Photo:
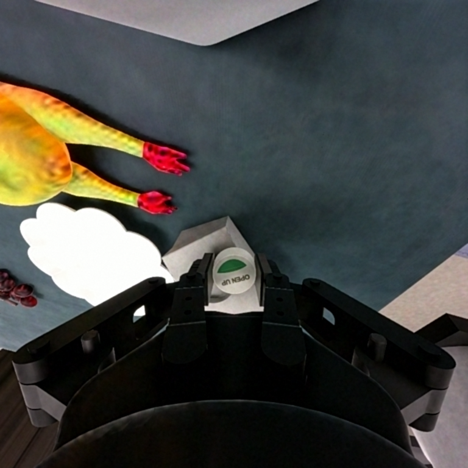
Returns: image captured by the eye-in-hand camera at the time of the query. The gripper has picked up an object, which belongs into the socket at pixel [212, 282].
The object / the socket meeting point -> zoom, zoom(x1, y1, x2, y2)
zoom(180, 180, 350, 350)
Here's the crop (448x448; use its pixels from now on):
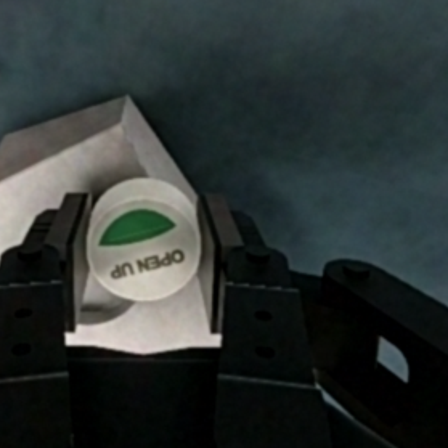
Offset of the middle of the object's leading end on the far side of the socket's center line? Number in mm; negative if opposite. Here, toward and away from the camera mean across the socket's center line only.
-17
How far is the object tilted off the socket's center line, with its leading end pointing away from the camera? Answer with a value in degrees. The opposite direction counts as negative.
-4.3
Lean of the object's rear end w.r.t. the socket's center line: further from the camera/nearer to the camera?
Further
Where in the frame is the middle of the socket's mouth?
(86, 270)
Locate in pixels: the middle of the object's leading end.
(143, 229)
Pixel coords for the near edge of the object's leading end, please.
(150, 178)
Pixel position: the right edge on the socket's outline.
(146, 276)
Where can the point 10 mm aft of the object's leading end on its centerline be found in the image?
(143, 244)
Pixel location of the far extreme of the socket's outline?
(81, 325)
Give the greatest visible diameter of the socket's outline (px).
121 px
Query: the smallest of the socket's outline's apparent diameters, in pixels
112 px
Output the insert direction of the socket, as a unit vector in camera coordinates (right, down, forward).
[-0.01, -0.19, 0.98]
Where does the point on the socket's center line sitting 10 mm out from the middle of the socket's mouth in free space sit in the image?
(83, 284)
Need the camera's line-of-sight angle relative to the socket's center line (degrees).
24.6°
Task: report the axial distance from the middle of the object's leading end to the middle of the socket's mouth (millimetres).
6 mm
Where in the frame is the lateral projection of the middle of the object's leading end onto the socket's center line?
(84, 278)
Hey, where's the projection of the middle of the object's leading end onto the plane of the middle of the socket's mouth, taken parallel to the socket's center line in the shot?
(143, 222)
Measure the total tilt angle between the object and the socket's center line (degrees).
4.3°
